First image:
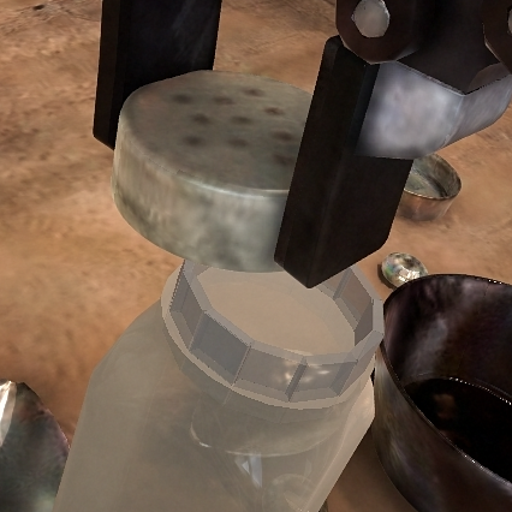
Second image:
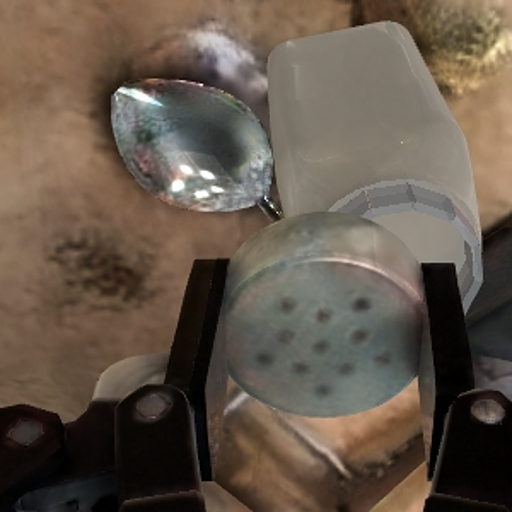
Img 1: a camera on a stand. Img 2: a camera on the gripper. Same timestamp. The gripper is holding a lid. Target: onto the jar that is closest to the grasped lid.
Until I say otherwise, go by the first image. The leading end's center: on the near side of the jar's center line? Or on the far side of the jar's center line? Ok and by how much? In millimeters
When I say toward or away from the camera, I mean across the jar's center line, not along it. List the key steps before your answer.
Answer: The first image: leading end at (228, 202), jar at (285, 285)
The second image: leading end at (323, 292), jar at (401, 277)
Let g be the gap along the axis, d the offset away from the first image's camera, and s the offset to the right in the first image
s ≈ -14.3 mm
In the first image it looks 9.0 mm out along the axis: 0.8 g + 0.6 d + 0.04 s = 9.0
In the second image it looks -1.5 mm out along the axis: 0.55 g - 0.81 d - 0.2 s = -1.5
Solving: g = 5.3 mm, d = 8.9 mm
So: 8.9 mm to the far side
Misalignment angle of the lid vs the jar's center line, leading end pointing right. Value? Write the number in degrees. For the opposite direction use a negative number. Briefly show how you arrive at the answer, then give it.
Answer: Leading end at (228, 202)
10 mm back along its center line: (238, 153)
If it were straight, that would be at (245, 155)
The difference has a component of 7.0 px left
At about 5.99 px/mm, that's 7.0 / 5.99 = 1.2 mm
Its rear end leans asin(1.2 / 10) = 7° that way, so its leading end points right
So: 7
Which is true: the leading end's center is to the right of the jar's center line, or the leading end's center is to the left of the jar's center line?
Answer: left
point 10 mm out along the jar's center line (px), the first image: (305, 239)
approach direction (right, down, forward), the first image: [-0.27, 0.79, 0.54]
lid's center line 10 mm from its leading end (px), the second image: (323, 324)
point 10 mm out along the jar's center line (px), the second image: (409, 303)
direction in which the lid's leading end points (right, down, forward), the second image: [-0.02, -0.50, 0.87]
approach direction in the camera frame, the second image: [-0.12, -0.44, 0.89]
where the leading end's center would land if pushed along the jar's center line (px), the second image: (321, 279)
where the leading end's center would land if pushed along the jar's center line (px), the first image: (219, 225)
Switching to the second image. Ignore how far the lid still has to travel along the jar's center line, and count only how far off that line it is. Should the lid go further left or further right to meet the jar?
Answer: right
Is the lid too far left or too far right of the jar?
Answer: left
